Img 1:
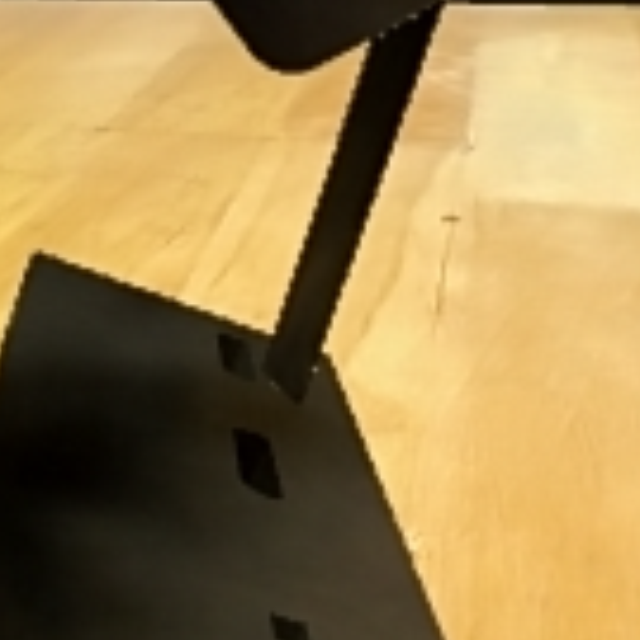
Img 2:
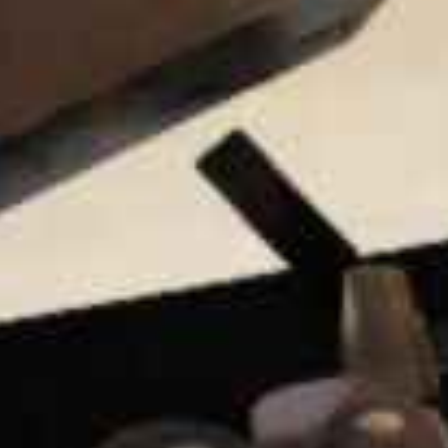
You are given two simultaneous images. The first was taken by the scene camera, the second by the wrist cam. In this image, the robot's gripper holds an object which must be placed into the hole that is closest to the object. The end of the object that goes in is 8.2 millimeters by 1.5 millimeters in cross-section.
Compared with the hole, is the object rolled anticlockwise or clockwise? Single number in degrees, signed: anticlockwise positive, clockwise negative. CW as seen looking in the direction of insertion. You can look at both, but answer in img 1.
12
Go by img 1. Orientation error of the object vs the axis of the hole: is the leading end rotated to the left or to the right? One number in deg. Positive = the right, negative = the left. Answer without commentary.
9
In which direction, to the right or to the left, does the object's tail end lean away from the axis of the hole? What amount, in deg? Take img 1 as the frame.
left, 9 degrees
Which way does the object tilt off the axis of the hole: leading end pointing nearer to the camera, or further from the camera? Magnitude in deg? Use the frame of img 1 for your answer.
nearer, 11 degrees
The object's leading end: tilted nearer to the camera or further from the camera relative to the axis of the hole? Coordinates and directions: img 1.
nearer
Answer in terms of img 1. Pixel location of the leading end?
[278, 390]
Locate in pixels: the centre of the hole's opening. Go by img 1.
[256, 461]
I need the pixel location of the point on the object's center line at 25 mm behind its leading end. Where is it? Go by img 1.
[375, 95]
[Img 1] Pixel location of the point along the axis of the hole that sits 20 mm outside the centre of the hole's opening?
[359, 263]
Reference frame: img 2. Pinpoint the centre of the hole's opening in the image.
[184, 99]
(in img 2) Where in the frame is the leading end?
[214, 143]
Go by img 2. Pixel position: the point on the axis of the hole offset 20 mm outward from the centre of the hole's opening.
[260, 230]
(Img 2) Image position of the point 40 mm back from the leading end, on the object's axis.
[427, 367]
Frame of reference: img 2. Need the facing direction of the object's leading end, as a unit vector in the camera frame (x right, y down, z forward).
[-0.68, -0.72, 0.11]
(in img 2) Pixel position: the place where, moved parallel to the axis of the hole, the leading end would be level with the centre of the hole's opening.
[186, 96]
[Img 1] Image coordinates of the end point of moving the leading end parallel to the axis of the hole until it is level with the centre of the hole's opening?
[244, 457]
